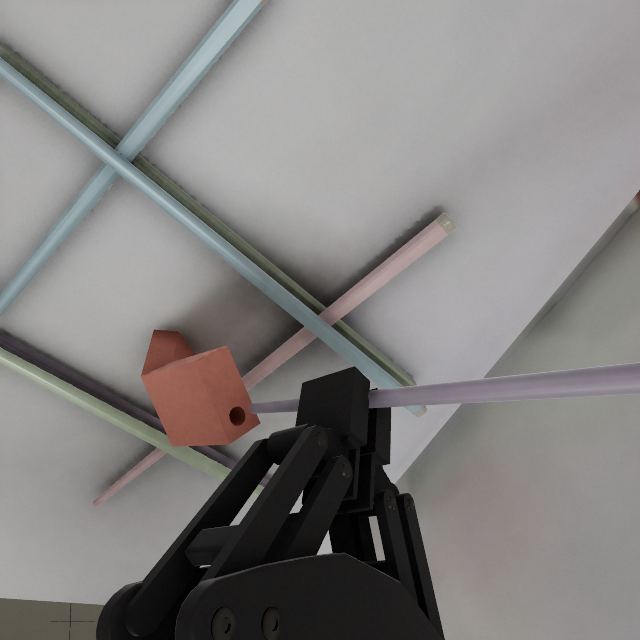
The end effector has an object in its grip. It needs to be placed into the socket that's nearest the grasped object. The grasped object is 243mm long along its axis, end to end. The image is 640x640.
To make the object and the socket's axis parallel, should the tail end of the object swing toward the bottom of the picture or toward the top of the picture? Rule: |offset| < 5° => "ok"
ok

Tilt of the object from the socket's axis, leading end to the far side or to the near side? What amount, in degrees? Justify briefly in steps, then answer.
Leading end at [250, 408]
50 mm back along its center line: [373, 398]
If it were straight, that would be at [360, 395]
The difference has a component of 13.5 px to the far side
At about 2.44 px/mm, that's 13.5 / 2.44 = 5.5 mm
Its tail end leans asin(5.5 / 50) = 6° that way, so its leading end points to the near side
=> Near side, 6°
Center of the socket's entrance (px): [237, 416]
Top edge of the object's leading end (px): [250, 403]
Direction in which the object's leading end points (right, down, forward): [-0.76, 0.17, 0.63]
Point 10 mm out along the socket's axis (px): [254, 414]
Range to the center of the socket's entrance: 17.2 cm
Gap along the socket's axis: 8.3 mm
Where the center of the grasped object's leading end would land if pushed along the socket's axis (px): [237, 410]
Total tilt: 7°
